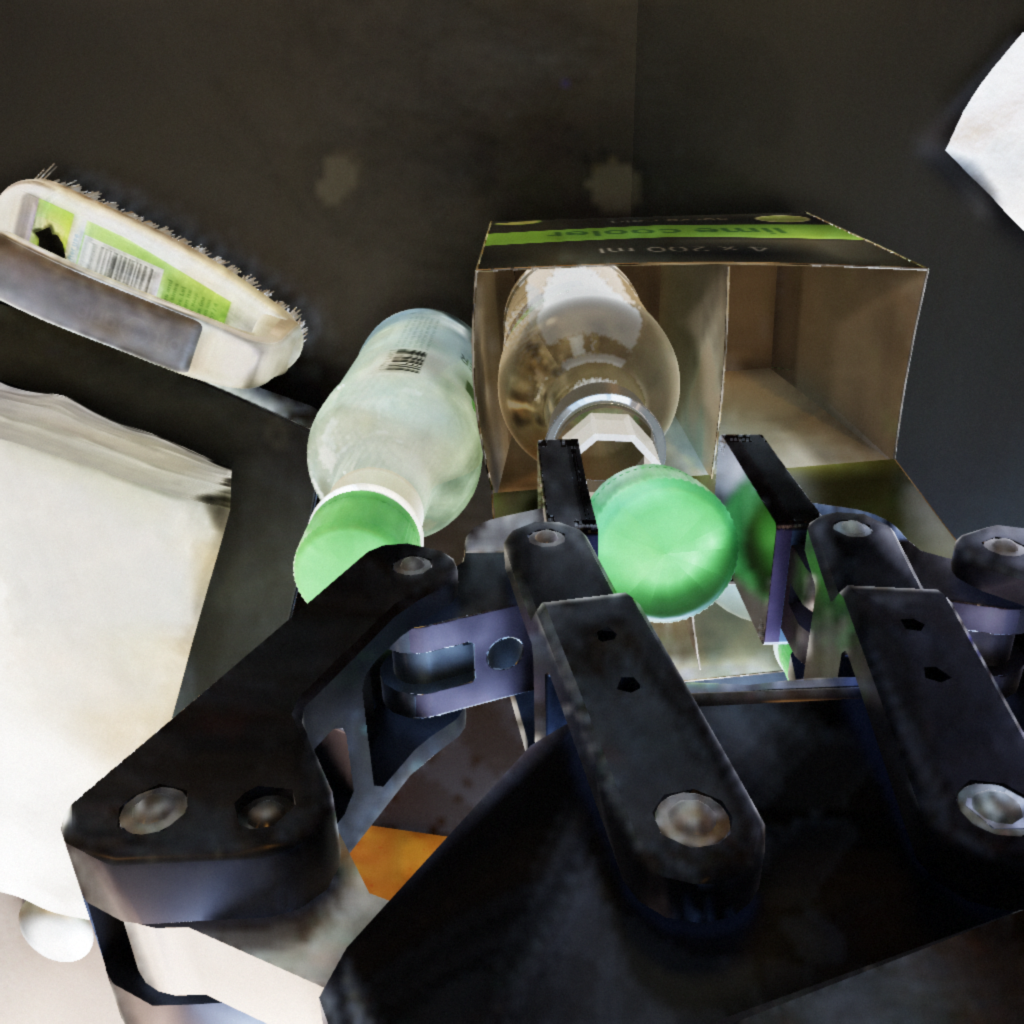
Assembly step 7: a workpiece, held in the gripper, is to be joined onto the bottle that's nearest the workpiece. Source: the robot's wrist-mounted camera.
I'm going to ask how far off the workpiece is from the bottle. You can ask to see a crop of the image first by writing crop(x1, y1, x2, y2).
crop(520, 320, 810, 610)
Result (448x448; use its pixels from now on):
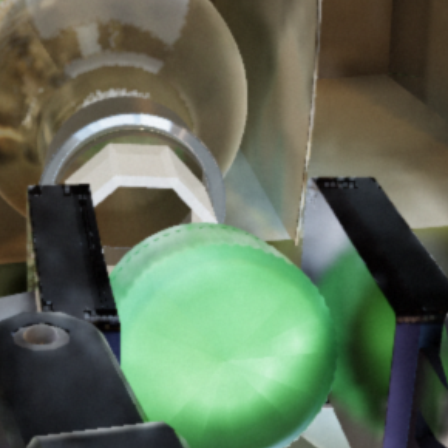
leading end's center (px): (199, 328)
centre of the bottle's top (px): (140, 247)
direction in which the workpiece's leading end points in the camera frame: [-0.02, -0.19, 0.98]
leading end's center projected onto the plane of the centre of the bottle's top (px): (183, 274)
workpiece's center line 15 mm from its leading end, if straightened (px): (217, 385)
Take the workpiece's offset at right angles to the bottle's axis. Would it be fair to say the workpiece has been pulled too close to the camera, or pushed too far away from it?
pushed
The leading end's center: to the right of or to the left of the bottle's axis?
right
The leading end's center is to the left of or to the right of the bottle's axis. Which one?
right
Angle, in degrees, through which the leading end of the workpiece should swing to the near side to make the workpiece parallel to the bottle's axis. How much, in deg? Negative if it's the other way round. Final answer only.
12
